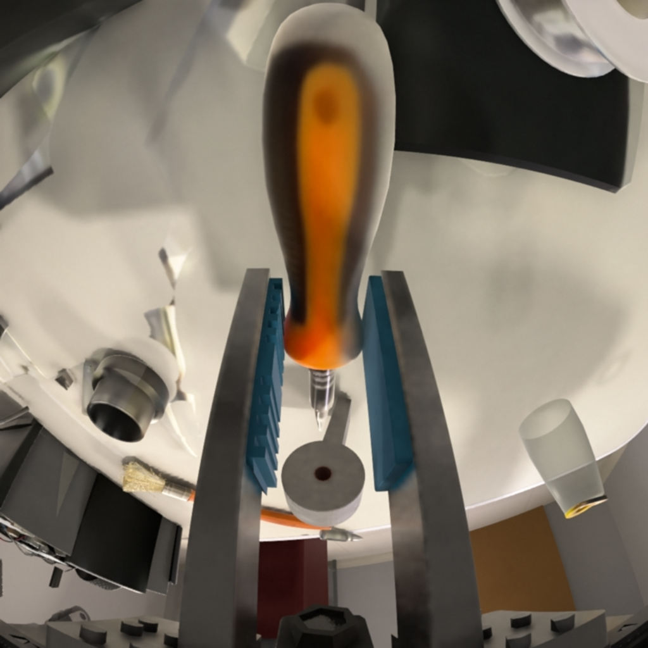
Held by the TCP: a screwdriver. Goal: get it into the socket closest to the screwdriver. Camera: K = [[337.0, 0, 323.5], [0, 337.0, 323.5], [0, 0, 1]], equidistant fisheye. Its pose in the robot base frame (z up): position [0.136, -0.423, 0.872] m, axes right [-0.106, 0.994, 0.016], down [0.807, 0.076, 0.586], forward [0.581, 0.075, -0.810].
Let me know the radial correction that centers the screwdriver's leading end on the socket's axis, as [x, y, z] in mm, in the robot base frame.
[0.0, 0.4, -0.1]
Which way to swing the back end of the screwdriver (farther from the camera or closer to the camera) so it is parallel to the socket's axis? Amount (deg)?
farther, 3.8°
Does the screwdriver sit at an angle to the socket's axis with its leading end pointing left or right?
left
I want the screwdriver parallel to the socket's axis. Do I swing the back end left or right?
left
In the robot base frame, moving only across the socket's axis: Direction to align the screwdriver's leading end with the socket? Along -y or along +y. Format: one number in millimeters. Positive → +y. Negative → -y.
0
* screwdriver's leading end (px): (321, 429)
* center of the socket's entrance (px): (323, 473)
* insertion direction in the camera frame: [0.01, 0.81, 0.59]
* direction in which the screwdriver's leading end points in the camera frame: [-0.02, 0.77, 0.64]
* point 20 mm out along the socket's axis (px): (322, 450)
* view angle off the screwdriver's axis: 32.5°
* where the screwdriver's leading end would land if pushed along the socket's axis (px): (322, 473)
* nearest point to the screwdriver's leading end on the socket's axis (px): (322, 429)
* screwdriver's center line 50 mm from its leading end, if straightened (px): (318, 319)
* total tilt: 4.1°
